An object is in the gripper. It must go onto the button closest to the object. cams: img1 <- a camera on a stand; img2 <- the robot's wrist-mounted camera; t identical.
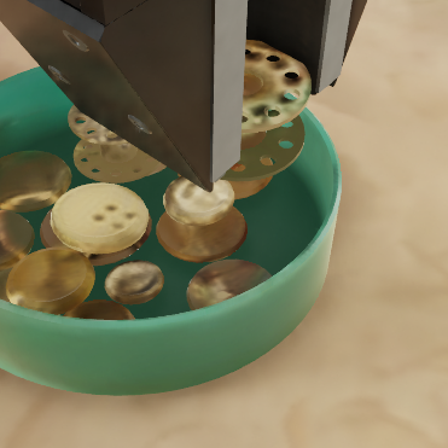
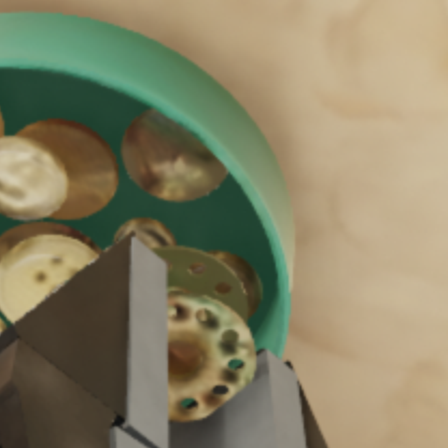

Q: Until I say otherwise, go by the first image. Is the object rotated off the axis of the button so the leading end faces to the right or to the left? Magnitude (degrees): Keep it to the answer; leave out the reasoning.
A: 1 degree left

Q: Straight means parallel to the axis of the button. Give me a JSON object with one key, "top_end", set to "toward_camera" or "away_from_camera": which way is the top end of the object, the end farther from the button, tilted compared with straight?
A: {"top_end": "toward_camera"}

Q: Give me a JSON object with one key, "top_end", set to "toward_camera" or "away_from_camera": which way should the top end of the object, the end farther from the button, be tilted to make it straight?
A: {"top_end": "away_from_camera"}

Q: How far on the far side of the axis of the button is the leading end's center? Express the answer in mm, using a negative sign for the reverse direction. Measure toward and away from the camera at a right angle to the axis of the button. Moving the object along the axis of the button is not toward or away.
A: -4.7

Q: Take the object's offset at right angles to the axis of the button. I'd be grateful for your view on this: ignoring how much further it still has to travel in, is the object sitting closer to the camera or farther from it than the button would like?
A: closer

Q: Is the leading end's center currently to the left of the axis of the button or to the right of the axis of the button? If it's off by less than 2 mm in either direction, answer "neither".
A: neither

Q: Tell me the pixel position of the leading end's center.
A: (239, 134)

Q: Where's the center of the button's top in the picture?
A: (233, 289)

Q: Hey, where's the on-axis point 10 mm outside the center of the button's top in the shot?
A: (234, 251)

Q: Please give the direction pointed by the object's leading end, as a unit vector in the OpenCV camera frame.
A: [-0.04, 0.68, 0.73]

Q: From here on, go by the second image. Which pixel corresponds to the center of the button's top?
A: (175, 156)

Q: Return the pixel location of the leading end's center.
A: (174, 308)

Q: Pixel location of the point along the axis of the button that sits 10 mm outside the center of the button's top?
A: (167, 189)

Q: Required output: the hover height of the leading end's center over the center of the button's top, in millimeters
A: 39.9

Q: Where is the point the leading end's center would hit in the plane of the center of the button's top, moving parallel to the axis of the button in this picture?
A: (204, 159)

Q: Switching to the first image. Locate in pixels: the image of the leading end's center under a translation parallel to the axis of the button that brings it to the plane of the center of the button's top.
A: (235, 307)
